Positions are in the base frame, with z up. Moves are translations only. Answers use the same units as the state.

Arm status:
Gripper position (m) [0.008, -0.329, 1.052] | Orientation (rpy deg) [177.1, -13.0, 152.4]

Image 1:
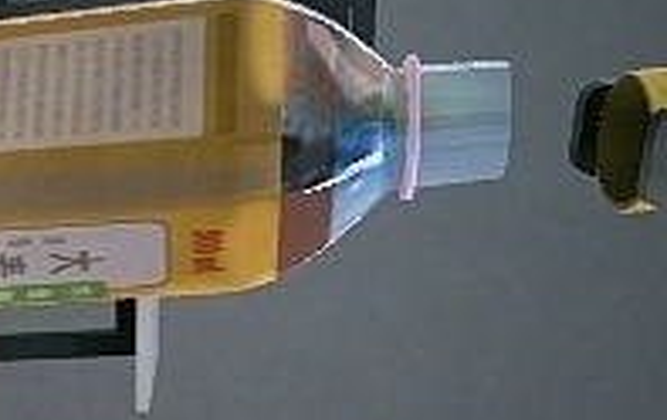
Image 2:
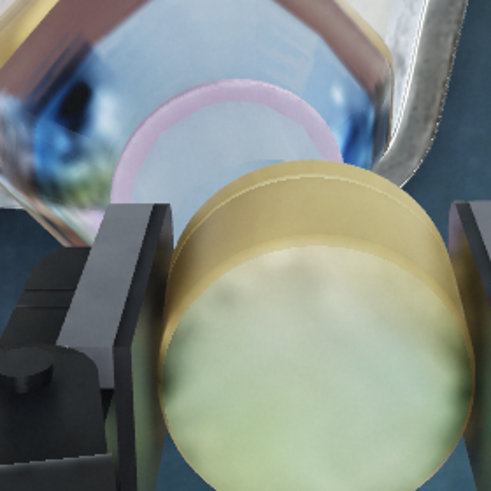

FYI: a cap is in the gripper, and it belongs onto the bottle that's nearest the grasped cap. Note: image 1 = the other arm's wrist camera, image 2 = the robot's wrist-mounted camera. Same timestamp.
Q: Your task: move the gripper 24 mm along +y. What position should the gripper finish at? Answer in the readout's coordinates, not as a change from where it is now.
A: [0.008, -0.305, 1.052]
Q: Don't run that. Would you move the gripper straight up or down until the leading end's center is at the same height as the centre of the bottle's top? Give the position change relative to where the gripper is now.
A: [0.000, 0.000, -0.025]
